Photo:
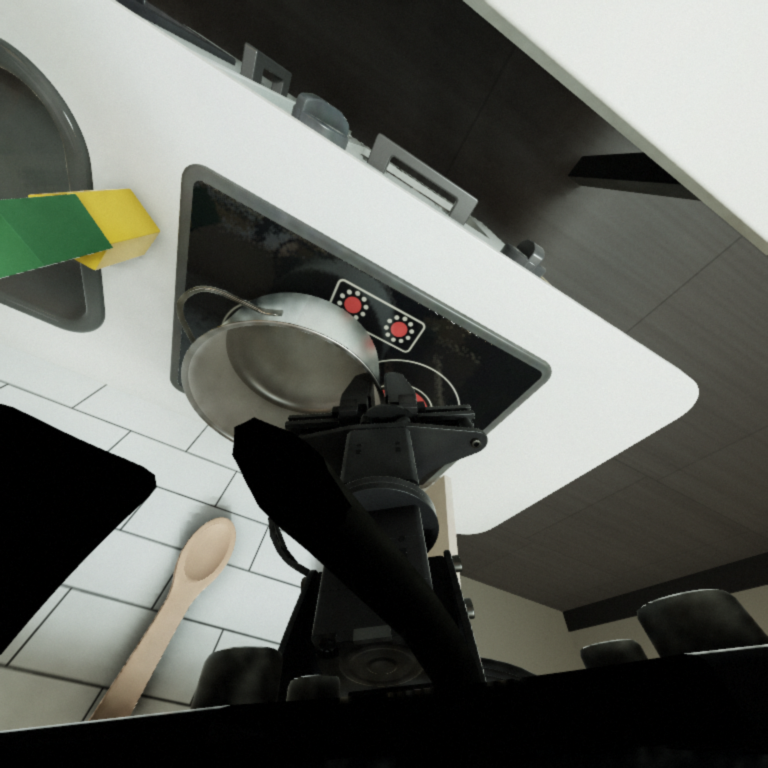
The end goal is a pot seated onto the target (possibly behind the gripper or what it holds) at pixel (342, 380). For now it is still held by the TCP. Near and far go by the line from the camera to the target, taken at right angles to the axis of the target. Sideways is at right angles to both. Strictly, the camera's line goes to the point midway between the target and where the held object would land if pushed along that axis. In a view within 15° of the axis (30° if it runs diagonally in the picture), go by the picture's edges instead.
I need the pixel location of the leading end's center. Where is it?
[306, 357]
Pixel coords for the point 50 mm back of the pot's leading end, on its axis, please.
[288, 406]
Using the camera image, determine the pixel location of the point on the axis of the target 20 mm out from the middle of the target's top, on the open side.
[337, 395]
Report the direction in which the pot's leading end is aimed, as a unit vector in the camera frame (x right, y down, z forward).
[0.03, -0.67, 0.74]
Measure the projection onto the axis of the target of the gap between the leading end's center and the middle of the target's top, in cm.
1.37 cm
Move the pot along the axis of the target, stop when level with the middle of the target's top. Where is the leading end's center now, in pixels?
[312, 348]
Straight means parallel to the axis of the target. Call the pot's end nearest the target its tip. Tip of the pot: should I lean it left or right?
Right.
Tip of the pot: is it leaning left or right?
Left.
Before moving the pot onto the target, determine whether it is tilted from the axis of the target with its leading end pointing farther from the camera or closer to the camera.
Closer
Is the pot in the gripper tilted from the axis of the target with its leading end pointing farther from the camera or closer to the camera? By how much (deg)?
Closer, 2.8°
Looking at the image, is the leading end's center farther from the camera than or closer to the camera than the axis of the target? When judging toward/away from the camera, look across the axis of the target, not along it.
Closer
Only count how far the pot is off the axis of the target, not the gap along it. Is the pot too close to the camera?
Yes.
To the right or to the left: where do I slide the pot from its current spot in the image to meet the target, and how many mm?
To the right, 32.9 mm
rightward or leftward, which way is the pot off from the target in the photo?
leftward
